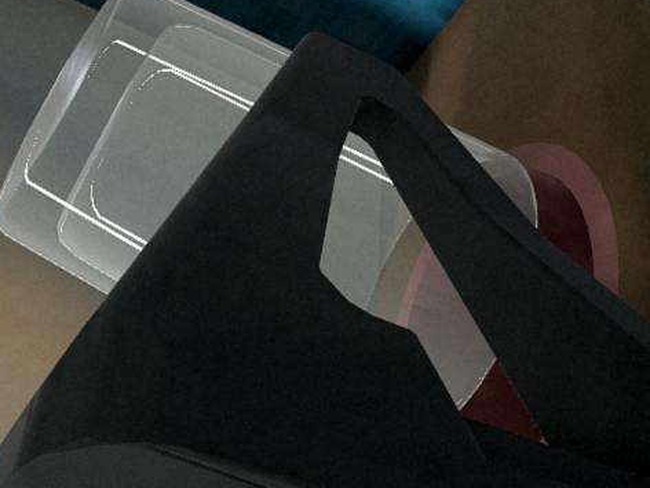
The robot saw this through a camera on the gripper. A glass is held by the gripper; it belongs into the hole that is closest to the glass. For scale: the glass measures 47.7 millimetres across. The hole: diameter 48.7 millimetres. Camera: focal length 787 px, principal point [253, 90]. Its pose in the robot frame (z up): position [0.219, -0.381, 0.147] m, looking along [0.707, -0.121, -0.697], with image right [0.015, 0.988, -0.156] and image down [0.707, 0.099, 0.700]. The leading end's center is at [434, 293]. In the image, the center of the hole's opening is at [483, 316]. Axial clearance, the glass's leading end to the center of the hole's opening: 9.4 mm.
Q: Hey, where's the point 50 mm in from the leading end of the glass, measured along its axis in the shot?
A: [141, 139]
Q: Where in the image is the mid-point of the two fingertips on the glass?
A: [272, 172]
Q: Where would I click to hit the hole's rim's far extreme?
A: [416, 290]
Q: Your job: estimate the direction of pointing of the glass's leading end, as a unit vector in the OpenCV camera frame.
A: [0.87, 0.48, 0.13]
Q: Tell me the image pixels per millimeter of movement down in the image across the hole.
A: 6.6
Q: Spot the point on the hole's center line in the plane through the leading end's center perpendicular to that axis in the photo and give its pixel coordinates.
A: [430, 296]
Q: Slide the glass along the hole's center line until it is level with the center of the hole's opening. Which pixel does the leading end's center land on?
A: [487, 313]
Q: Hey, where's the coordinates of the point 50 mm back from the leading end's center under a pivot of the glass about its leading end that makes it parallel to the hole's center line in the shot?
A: [124, 175]
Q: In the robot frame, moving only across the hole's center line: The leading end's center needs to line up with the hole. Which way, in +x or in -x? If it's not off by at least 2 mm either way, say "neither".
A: neither
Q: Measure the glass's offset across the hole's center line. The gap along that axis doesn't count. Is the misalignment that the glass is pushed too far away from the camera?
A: No
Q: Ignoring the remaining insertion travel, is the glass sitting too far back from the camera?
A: No.
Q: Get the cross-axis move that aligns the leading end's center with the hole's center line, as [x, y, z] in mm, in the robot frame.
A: [1.0, -0.4, 0.0]
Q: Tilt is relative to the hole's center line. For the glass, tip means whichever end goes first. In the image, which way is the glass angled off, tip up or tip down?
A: Tip down
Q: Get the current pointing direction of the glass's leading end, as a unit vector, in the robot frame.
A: [0.45, 0.89, 0.10]
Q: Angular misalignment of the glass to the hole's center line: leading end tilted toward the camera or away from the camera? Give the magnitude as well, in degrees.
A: toward, 1.2°
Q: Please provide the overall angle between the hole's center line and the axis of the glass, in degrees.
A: 6.6°
